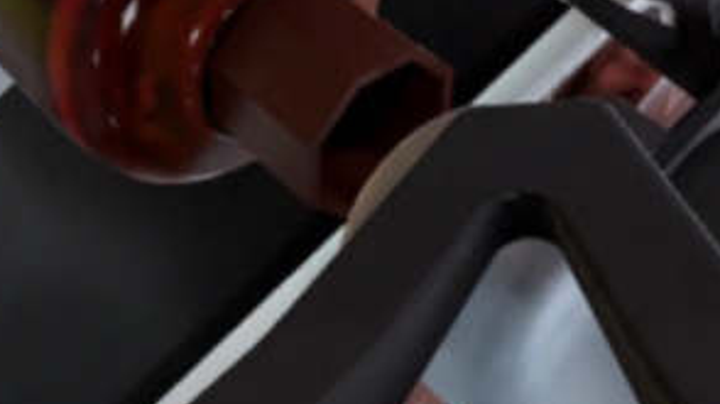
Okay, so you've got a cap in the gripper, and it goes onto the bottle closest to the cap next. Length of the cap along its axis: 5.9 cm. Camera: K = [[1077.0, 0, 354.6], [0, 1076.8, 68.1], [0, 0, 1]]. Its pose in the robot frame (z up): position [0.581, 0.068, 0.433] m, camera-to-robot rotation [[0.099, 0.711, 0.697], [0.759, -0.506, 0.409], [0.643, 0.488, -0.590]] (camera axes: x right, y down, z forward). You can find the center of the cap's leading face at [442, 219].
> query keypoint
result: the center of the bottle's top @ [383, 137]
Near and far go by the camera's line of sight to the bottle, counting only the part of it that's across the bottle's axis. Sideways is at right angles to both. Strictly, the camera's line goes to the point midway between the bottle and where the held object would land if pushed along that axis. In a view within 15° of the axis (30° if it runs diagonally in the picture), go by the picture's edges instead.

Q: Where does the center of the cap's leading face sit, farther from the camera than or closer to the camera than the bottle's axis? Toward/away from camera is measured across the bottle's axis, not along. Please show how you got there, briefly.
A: Leading end at [442, 219], bottle at [383, 137]
Gap along the axis ≈ 11.0 mm
Pushed straight on, it lands at [375, 163]
Its miss has a component of 10.6 px farther from the camera
Scale that way ≈ 4.79 px/mm
Offset = 10.6 / 4.79 = 2.2 mm
=> Farther
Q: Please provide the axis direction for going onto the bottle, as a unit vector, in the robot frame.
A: [0.00, 0.00, -1.00]
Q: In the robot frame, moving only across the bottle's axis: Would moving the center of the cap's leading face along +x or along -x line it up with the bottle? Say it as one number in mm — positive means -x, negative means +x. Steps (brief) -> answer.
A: Move down in the image ≈ -2.8 mm, along [0.46, -0.89, 0.00]
Move farther from the camera ≈ -2.2 mm, along [0.89, 0.46, 0.00]
x: -2.8 × 0.46 + -2.2 × 0.89 = -3.2 mm
=> 3.2
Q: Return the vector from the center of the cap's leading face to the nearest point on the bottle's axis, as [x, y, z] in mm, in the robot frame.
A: [-3.2, 1.5, 0.0]
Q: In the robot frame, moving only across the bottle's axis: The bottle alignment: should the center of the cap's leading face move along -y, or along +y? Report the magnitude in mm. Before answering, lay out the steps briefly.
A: Move down in the image ≈ -2.8 mm, along [0.46, -0.89, 0.00]
Move farther from the camera ≈ -2.2 mm, along [0.89, 0.46, 0.00]
y: -2.8 × -0.89 + -2.2 × 0.46 = 1.5 mm
=> 1.5 mm +y
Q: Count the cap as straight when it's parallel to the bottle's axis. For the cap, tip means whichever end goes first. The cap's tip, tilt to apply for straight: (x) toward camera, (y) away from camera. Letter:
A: x
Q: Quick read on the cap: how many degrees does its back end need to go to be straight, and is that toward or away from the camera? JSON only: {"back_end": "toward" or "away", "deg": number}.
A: {"back_end": "away", "deg": 9}
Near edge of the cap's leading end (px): [375, 165]
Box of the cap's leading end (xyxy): [334, 102, 539, 329]
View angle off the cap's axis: 53°
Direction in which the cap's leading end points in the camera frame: [-0.57, -0.42, 0.71]
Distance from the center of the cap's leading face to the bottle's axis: 3.6 mm
